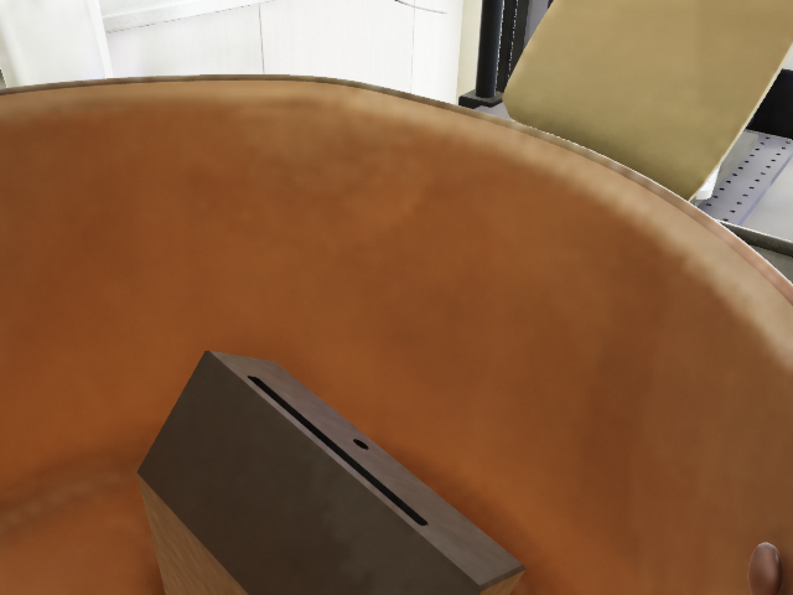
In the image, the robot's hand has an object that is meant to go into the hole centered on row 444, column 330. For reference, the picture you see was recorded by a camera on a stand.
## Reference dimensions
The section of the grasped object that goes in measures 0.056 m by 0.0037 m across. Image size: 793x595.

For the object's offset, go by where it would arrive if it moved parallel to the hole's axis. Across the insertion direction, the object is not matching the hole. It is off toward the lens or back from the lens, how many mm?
Back from the lens, 21.6 mm.
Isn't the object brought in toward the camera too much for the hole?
No
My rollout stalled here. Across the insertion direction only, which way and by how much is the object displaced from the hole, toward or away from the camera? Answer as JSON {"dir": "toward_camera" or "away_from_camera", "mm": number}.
{"dir": "away_from_camera", "mm": 21.6}
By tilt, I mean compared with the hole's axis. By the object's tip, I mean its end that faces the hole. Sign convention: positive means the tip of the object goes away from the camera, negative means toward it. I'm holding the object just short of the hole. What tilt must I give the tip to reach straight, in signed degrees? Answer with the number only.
-10.9
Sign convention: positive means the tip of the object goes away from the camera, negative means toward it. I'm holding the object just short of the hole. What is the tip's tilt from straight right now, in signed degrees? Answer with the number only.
10.9
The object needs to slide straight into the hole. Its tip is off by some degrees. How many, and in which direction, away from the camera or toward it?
10.9 degrees, away from the camera.
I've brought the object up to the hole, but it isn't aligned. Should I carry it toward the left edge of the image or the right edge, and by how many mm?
The left edge, 15.4 mm
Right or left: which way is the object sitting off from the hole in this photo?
right
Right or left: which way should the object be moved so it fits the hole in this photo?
left
